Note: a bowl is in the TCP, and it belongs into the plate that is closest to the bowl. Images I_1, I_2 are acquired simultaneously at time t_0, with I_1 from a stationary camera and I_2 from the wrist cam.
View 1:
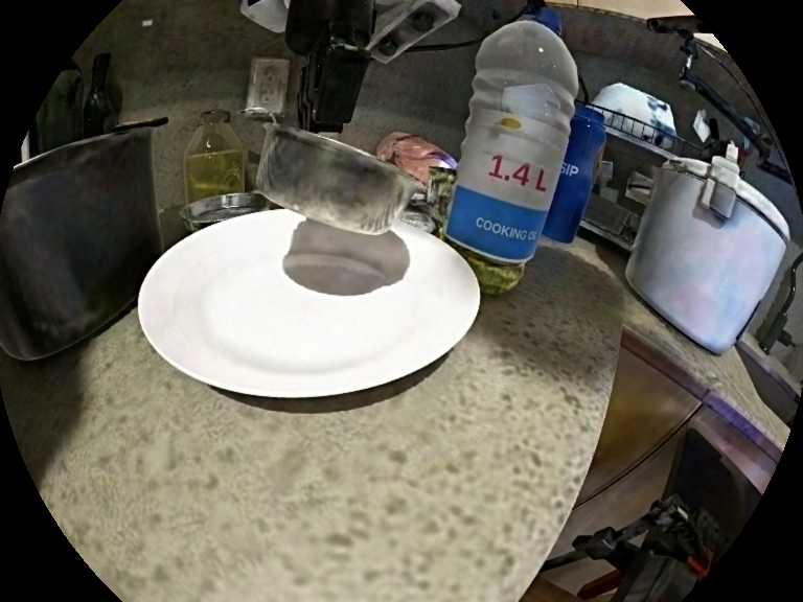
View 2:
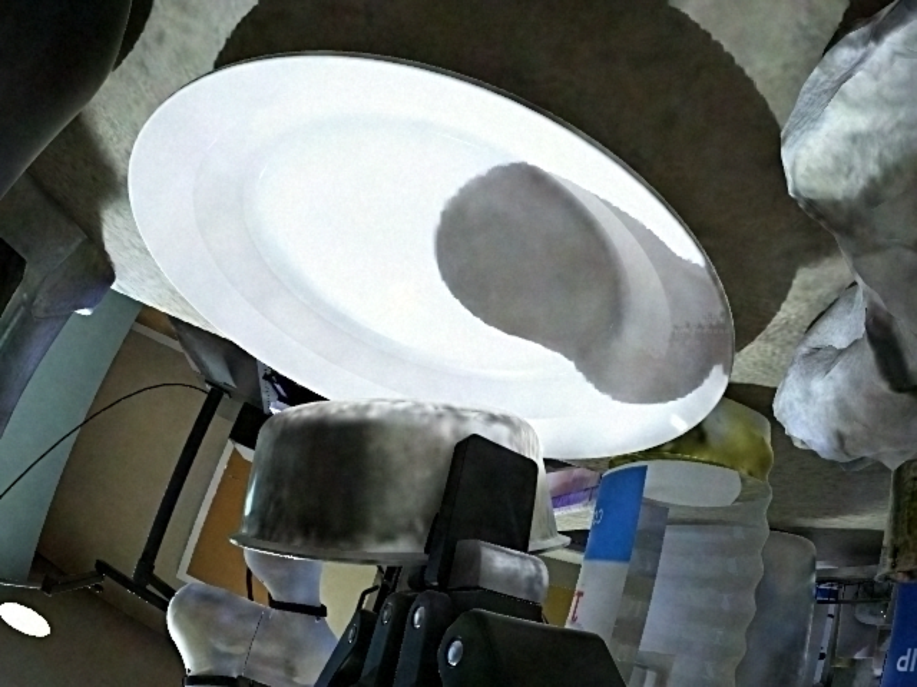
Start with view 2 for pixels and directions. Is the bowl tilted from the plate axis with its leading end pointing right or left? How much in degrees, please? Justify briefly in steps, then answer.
Leading end at (397, 423)
30 mm back along its center line: (397, 511)
If it were straight, that would be at (368, 505)
The difference has a component of 29.7 px right
At about 3.02 px/mm, that's 29.7 / 3.02 = 9.8 mm
Its back end leans asin(9.8 / 30) = 19° that way, so its leading end points left
So: Left, 19°
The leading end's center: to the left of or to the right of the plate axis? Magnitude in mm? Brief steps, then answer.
Leading end at (397, 423), plate at (395, 344)
Gap along the axis ≈ 28.6 mm
Pushed straight in, it lands at (423, 352)
Its miss has a component of 29.0 px right
Scale that way ≈ 2.71 px/mm
Offset = 29.0 / 2.71 = 10.7 mm
So: Right, 10.7 mm
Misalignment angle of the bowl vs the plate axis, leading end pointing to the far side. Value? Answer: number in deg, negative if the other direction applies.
-3
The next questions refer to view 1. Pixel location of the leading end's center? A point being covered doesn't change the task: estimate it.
(320, 210)
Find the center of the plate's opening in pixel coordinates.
(306, 253)
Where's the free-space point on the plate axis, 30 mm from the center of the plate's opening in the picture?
(307, 211)
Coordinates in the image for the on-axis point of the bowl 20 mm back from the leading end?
(331, 182)
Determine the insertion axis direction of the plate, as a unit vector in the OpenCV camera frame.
[-0.15, 0.83, 0.54]
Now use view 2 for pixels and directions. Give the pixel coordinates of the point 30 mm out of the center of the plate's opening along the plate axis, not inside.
(366, 418)
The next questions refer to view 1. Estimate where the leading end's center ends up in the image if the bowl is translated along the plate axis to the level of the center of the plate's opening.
(318, 249)
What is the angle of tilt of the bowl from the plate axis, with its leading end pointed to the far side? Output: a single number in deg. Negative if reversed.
-7
